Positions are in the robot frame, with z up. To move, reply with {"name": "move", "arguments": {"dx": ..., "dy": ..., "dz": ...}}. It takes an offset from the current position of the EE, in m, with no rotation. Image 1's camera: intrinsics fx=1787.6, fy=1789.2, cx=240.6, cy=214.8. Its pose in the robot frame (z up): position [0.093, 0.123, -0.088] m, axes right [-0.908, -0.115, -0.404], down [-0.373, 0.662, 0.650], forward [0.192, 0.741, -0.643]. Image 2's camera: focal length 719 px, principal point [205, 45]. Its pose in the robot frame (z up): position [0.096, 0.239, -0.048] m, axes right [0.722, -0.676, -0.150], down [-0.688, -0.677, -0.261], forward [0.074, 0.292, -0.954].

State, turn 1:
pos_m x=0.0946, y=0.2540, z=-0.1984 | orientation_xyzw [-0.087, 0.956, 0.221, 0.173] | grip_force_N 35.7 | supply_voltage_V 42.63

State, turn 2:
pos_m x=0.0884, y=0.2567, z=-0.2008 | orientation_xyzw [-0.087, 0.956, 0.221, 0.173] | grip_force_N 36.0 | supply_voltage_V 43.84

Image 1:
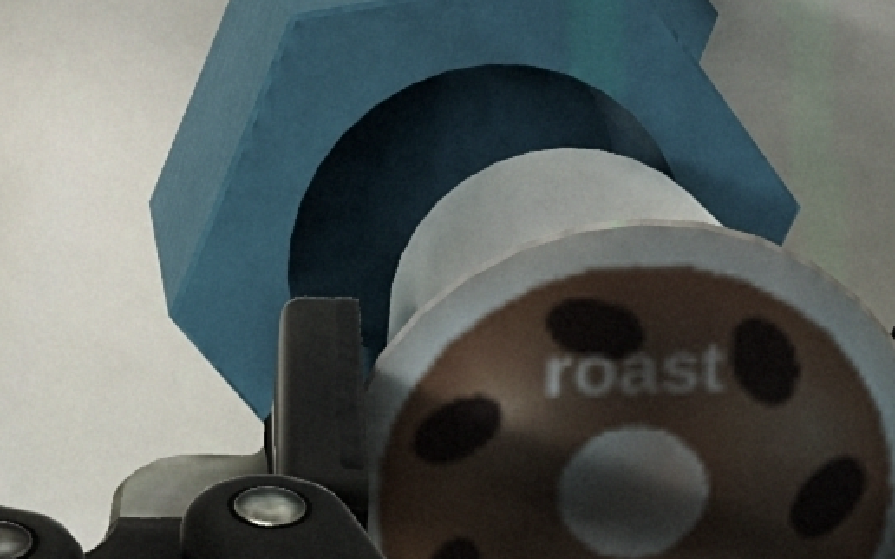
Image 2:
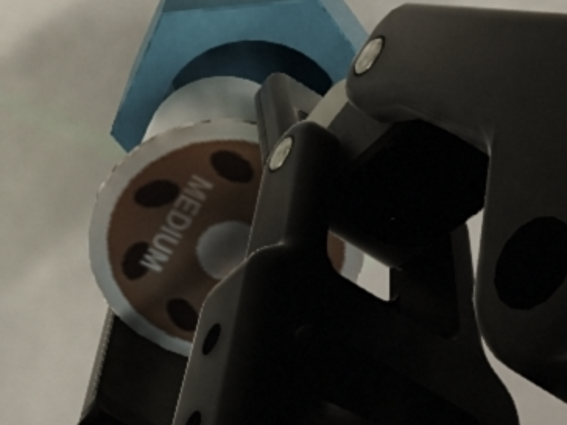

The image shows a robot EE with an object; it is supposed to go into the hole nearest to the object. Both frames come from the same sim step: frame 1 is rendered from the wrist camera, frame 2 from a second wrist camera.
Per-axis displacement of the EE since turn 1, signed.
x=-0.0062, y=0.0027, z=-0.0024
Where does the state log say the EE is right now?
x=0.0884, y=0.2567, z=-0.2008
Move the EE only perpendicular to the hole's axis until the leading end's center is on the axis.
{"name": "move", "arguments": {"dx": 0.0073, "dy": -0.0028, "dz": 0.0018}}
